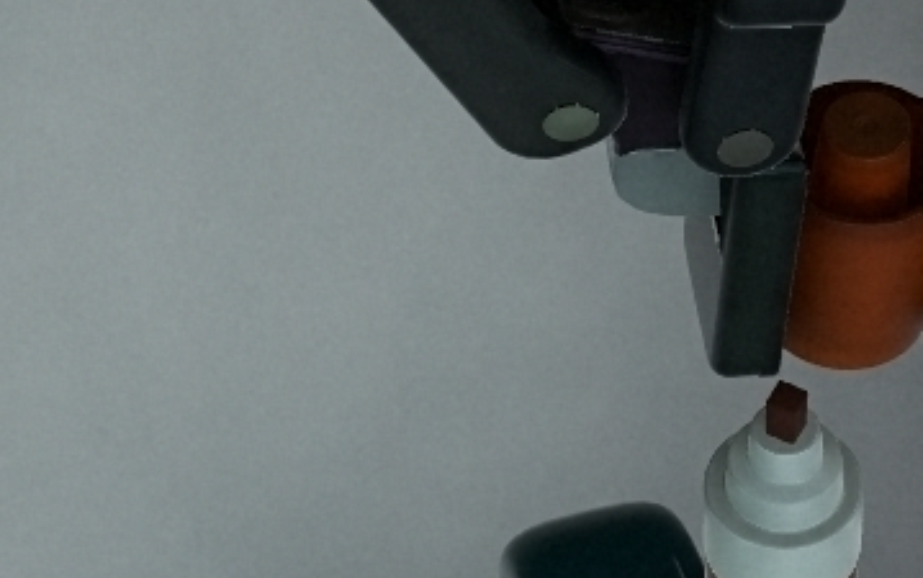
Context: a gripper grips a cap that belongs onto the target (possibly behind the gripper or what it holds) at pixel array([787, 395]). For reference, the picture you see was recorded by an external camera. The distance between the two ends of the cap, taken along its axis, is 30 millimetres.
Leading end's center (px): [842, 303]
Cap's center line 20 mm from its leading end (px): [858, 186]
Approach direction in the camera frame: [0.09, 0.58, 0.81]
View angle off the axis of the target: 35 deg
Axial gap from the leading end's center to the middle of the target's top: 16 mm
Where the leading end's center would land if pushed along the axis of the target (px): [838, 390]
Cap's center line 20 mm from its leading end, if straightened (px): [848, 189]
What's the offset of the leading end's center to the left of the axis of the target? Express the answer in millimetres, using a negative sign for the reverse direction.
-6
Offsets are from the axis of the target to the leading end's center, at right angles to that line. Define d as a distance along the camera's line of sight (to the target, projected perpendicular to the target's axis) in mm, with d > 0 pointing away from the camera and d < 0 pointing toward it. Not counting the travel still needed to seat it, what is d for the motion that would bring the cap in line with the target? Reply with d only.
-1
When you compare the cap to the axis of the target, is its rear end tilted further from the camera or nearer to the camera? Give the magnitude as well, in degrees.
1 deg further
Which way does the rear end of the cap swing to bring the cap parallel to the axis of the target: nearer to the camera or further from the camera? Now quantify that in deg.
1 deg nearer
